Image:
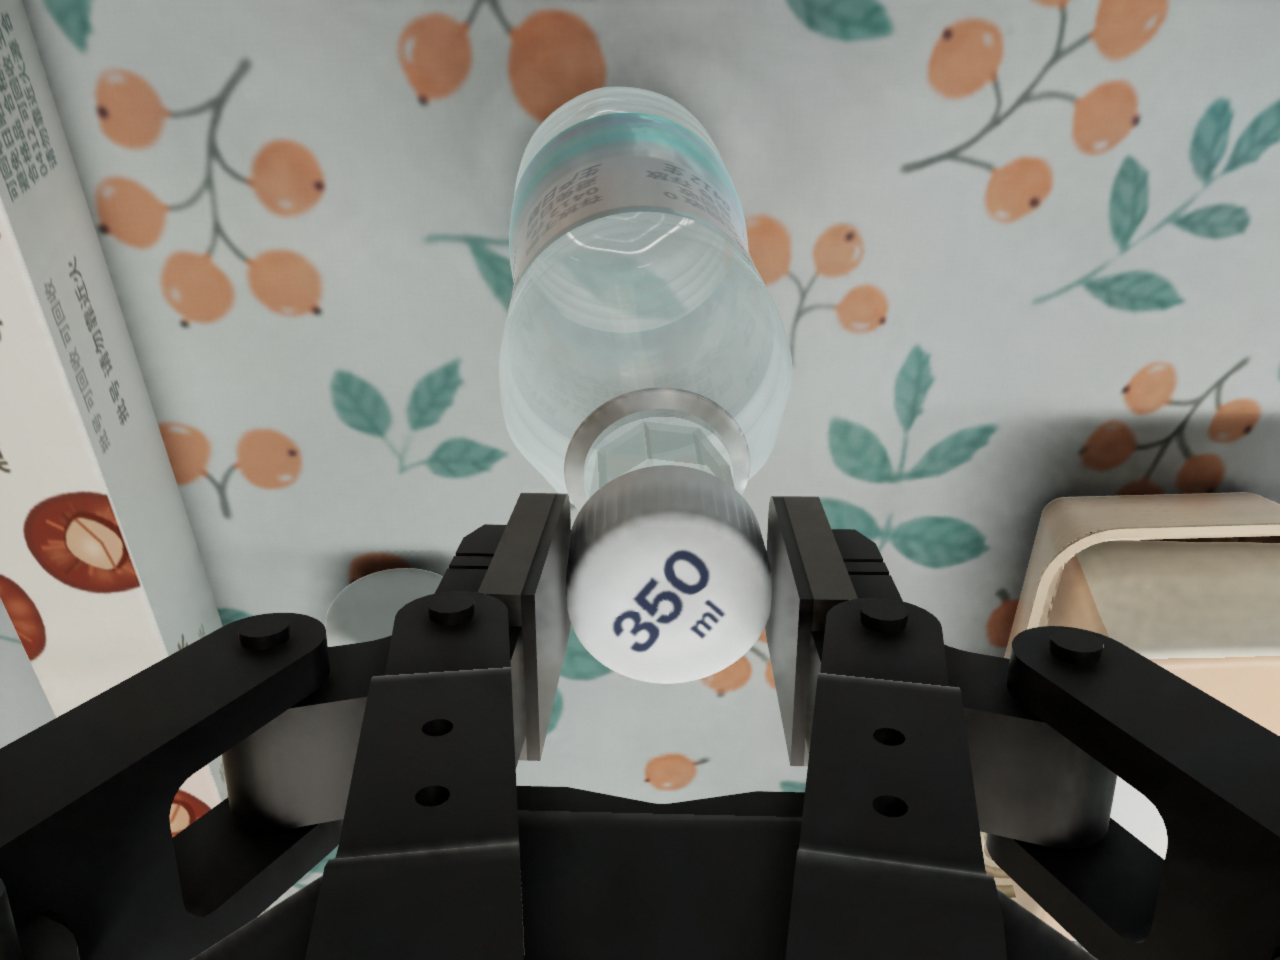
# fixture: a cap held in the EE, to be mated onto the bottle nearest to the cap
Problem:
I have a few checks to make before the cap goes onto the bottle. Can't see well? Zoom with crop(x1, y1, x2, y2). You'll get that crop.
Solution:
crop(460, 310, 820, 670)
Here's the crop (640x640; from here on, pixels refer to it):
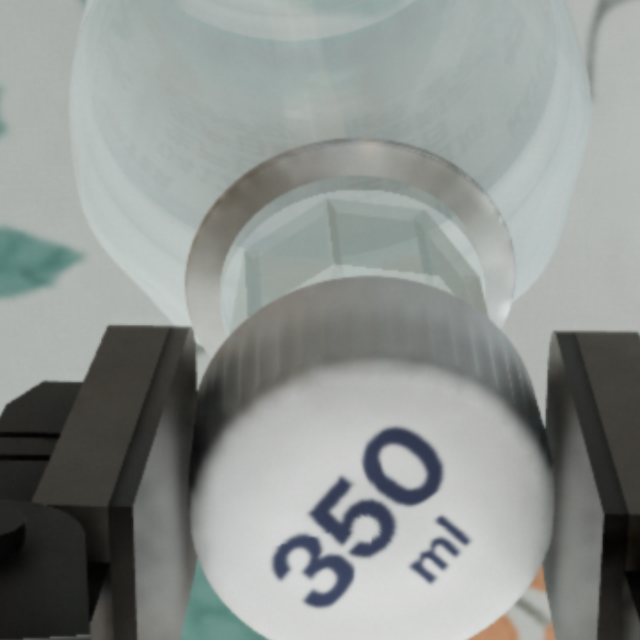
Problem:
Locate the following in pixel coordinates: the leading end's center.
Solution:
(364, 428)
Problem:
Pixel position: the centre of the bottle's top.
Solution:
(362, 373)
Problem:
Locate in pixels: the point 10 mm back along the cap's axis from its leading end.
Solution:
(371, 492)
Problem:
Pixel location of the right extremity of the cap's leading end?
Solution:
(536, 408)
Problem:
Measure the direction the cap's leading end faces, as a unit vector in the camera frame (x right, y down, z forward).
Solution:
[-0.03, -0.46, 0.89]
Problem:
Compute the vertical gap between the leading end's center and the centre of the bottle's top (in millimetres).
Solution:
11.5 mm
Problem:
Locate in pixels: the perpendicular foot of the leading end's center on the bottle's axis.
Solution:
(372, 451)
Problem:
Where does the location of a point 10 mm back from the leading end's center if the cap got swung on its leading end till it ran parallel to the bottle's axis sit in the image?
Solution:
(373, 504)
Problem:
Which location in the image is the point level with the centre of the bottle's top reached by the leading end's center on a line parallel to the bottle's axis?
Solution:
(355, 350)
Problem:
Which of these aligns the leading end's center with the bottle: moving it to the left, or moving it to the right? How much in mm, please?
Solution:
right, 0.4 mm
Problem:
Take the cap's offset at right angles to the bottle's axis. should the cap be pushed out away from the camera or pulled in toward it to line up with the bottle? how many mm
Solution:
pushed out away from the camera, 2.6 mm
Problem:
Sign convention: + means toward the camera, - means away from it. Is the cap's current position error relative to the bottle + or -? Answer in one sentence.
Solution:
The error is +.
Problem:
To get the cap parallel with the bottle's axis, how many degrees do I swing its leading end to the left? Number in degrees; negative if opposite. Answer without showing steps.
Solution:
+1
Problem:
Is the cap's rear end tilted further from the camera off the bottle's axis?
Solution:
no
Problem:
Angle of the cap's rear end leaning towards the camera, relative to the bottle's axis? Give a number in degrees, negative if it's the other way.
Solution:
+7
